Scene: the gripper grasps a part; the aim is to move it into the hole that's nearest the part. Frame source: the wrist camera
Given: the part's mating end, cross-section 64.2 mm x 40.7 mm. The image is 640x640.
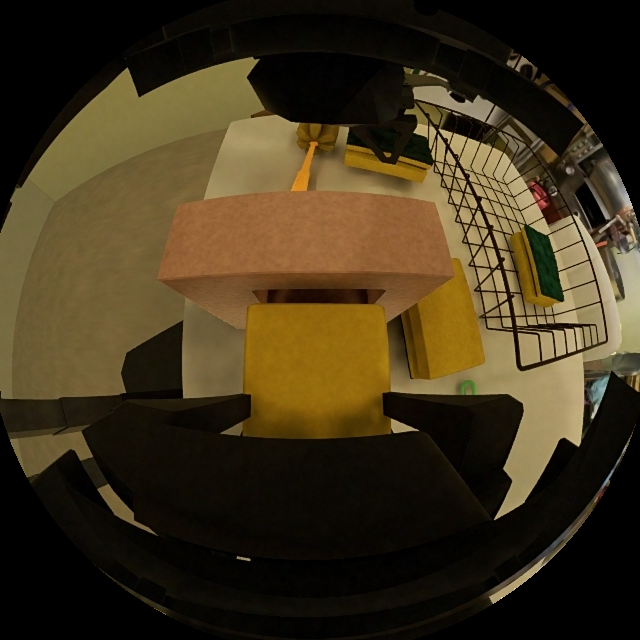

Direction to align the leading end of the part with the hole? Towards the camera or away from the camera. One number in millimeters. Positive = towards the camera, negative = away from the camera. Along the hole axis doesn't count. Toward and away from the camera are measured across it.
-1.7
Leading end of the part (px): [315, 314]
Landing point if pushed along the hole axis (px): [315, 300]
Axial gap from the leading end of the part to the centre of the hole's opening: 7.8 mm
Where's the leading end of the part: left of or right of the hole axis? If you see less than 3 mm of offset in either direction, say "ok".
ok
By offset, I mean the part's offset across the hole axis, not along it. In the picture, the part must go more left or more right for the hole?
More right
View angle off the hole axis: 73.2°
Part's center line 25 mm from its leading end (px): [315, 362]
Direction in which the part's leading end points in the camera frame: [-0.01, -0.96, 0.29]
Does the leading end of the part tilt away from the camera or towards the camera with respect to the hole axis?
Away
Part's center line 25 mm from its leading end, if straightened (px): [316, 362]
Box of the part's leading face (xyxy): [247, 301, 383, 324]
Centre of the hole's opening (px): [318, 301]
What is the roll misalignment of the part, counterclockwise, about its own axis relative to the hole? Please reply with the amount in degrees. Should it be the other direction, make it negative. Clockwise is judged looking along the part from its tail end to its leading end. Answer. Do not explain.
+0.3
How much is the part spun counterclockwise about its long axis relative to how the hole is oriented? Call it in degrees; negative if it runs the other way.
+0.3
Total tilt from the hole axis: 4.4°
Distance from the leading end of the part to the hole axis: 2.4 mm
